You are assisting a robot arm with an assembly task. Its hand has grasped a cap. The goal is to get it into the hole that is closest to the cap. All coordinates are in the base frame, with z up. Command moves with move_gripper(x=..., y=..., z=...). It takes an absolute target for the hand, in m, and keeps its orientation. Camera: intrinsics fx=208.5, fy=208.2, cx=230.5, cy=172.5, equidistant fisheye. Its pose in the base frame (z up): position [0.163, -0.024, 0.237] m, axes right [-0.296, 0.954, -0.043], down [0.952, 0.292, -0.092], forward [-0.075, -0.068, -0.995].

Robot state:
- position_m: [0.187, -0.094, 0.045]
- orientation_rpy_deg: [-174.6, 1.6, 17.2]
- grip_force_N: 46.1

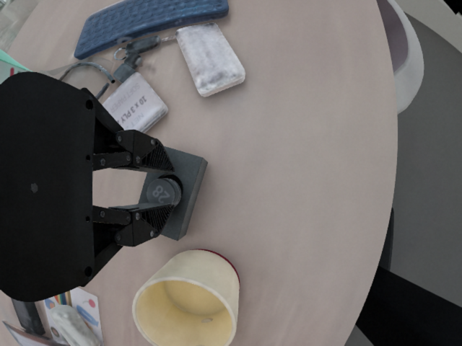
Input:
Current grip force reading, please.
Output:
46.1 N
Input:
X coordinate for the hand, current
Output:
0.187 m
